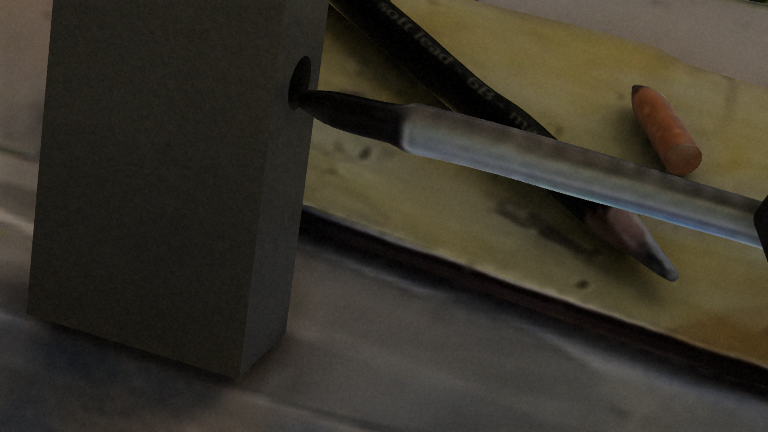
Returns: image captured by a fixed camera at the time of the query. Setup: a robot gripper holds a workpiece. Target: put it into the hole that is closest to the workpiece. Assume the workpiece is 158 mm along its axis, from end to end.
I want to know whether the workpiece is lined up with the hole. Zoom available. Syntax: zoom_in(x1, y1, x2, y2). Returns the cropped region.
zoom_in(190, 0, 450, 260)
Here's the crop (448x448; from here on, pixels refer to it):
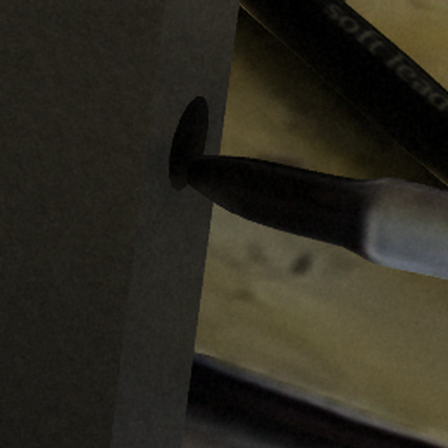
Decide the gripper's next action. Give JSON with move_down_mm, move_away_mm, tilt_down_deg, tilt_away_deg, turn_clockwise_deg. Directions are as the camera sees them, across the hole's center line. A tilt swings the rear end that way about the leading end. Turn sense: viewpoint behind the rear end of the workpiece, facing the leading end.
{"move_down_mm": -2.7, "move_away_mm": 1.6, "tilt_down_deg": 0, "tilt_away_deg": 1, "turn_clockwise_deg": 0}
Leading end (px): (191, 170)
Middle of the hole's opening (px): (188, 144)
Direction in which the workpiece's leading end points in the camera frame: [-0.92, -0.26, 0.30]
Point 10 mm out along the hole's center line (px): (269, 166)
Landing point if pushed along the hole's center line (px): (177, 166)
